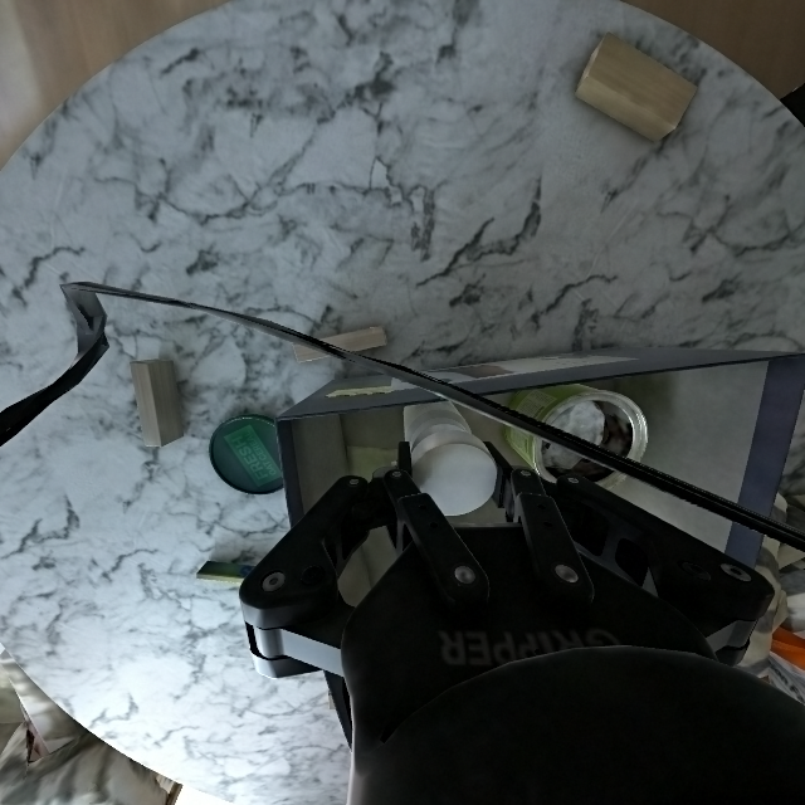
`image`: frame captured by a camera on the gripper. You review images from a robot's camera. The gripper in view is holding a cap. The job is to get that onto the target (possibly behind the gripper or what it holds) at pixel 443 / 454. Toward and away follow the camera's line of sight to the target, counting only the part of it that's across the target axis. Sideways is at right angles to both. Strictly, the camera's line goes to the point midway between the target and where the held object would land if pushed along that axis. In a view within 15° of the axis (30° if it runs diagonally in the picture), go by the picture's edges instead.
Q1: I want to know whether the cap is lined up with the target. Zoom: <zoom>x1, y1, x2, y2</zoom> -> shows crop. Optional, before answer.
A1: <zoom>360, 380, 510, 530</zoom>
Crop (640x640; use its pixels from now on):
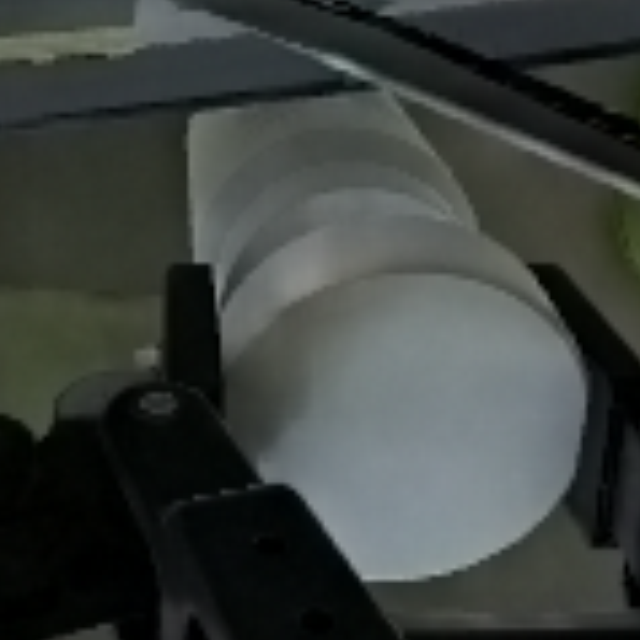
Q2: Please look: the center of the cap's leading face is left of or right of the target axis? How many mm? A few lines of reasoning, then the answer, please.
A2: Leading end at [382, 371], target at [357, 318]
Gap along the axis ≈ 16.7 mm
Pushed straight on, it lands at [360, 315]
Its miss has a component of 4.3 px right
Scale that way ≈ 6.9 px/mm
Offset = 4.3 / 6.9 = 0.6 mm
=> Right, 0.6 mm
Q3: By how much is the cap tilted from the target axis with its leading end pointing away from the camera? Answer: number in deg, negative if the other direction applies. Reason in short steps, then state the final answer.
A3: If it were straight, the cap would be seen about 30° from end-on
It's seen about 36° from end-on
Its back end leans 36 - 30 = 6° away from the camera, so its leading end points toward the camera
=> -6
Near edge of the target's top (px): [311, 195]
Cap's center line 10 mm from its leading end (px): [397, 419]
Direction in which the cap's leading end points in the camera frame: [-0.02, -0.36, 0.93]
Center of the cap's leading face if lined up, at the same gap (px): [378, 375]
